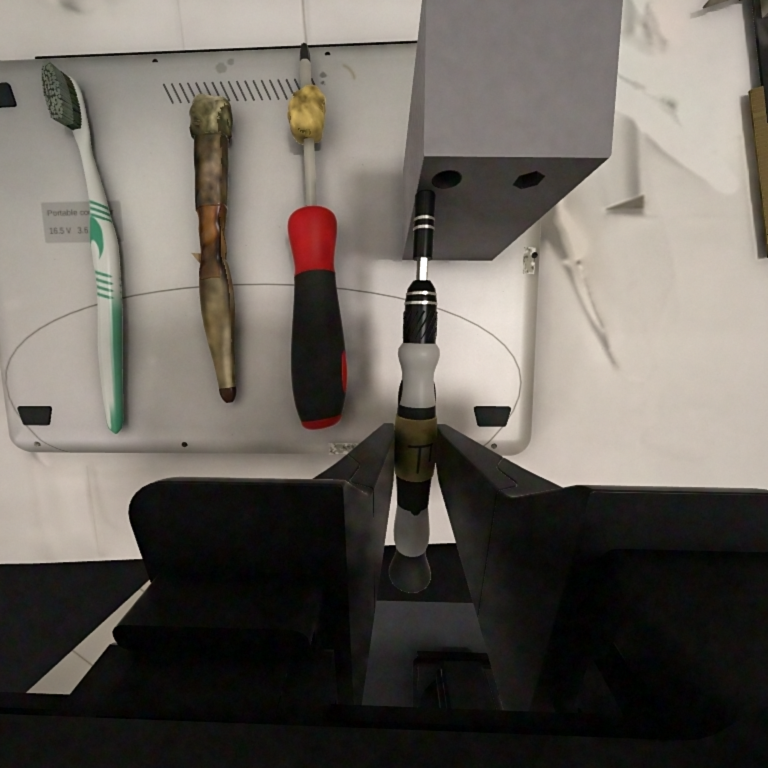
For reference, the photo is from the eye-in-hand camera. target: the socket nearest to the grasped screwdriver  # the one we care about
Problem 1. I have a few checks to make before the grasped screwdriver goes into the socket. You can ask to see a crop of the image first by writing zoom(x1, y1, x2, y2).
zoom(360, 150, 540, 330)
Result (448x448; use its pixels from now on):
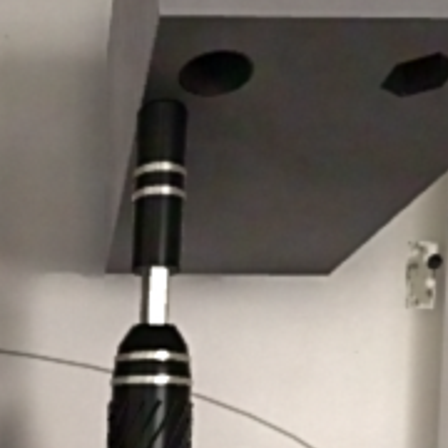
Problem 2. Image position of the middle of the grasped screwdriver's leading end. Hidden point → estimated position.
x=162, y=109
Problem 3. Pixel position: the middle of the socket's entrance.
x=215, y=74
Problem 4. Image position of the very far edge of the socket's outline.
x=214, y=94
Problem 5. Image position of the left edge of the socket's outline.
x=180, y=77
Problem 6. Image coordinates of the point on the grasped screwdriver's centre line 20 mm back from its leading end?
x=155, y=275
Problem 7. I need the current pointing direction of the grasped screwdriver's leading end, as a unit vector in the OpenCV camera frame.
[0.02, -0.98, -0.17]
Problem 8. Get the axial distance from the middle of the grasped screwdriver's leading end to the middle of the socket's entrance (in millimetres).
1.6
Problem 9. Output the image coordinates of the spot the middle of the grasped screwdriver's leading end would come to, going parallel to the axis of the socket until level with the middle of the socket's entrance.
x=162, y=96
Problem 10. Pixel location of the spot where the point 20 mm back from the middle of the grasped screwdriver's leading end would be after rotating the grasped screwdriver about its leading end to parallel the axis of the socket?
x=159, y=271
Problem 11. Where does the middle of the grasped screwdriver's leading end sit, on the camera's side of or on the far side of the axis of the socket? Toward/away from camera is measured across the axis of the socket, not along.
far side
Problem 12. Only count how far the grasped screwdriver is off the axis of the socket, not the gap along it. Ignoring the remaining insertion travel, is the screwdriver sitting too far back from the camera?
Yes.
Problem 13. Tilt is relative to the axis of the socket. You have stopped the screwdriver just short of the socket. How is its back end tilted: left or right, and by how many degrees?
Left, 2°
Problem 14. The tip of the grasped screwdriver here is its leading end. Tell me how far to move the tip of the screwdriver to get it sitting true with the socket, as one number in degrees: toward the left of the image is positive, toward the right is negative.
2°
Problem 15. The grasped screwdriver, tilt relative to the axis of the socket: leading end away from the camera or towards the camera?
towards
